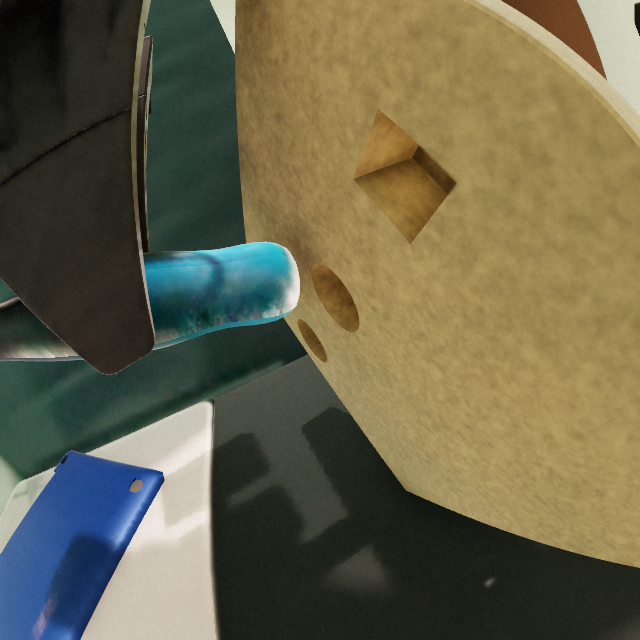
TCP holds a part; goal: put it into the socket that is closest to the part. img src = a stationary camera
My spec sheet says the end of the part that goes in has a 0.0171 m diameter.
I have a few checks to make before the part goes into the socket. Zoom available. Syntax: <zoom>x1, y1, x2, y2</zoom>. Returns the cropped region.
<zoom>20, 100, 380, 460</zoom>
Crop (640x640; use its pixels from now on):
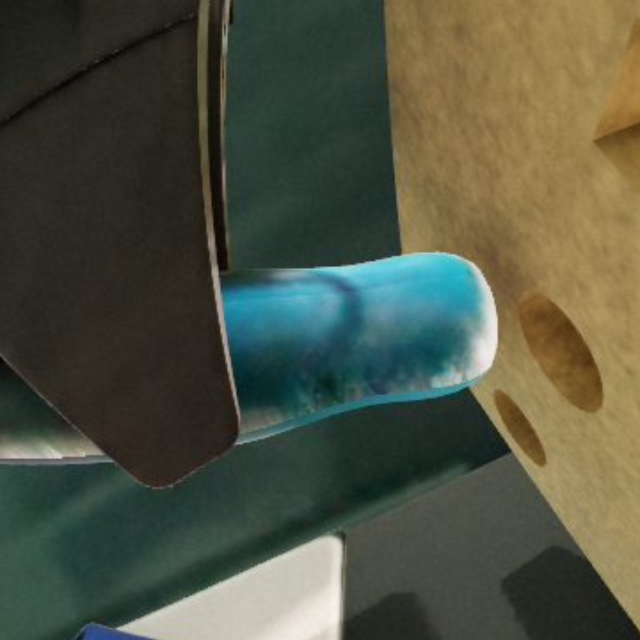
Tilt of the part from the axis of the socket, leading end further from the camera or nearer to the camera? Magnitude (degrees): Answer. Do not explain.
9° further
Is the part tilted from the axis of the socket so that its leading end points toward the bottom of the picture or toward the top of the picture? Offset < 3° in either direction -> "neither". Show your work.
Leading end at (480, 317)
50 mm back along its center line: (68, 389)
If it were straight, that would be at (137, 529)
The difference has a component of 144.5 px toward the top of the picture
At about 8.64 px/mm, that's 144.5 / 8.64 = 16.7 mm
Its rear end leans asin(16.7 / 50) = 20° that way, so its leading end points toward the bottom of the picture
=> Down
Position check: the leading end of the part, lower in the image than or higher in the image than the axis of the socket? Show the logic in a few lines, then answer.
Leading end at (480, 317), socket at (558, 353)
Gap along the axis ≈ 6.5 mm
Pushed straight in, it lands at (523, 293)
Its miss has a component of 69.5 px toward the top of the picture
Scale that way ≈ 7.89 px/mm
Offset = 69.5 / 7.89 = 8.8 mm
=> Higher
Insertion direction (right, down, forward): [0.81, -0.51, 0.30]
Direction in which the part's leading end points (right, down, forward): [0.88, -0.18, 0.44]
